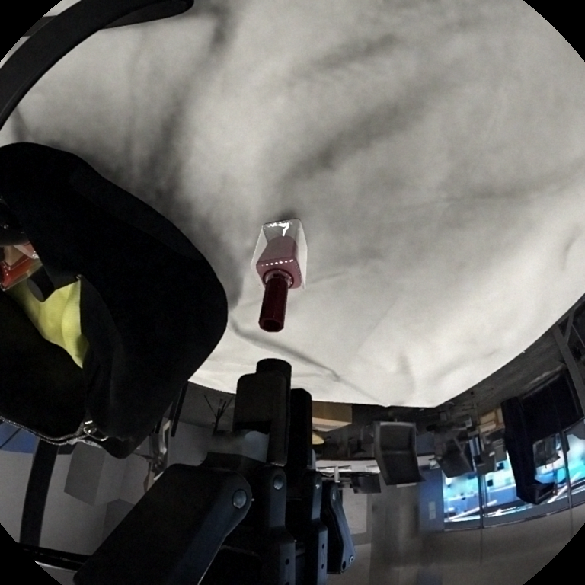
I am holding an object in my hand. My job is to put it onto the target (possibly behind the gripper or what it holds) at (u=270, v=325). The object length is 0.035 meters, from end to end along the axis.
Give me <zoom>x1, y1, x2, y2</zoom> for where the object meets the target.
<zoom>240, 300, 340, 400</zoom>
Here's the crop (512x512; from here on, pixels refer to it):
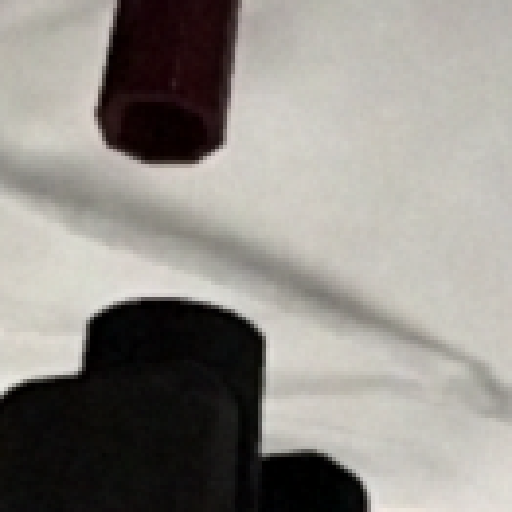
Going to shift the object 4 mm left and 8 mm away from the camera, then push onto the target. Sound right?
No. That move goes the wrong way. Shift the object 4 mm left and 8 mm towards the camera. Then slide it straight on.
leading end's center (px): (175, 337)
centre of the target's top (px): (159, 130)
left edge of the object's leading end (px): (85, 326)
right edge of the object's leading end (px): (265, 346)
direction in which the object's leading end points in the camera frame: [0.04, -0.74, 0.67]
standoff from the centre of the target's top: 18 mm
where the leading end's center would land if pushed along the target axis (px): (195, 181)
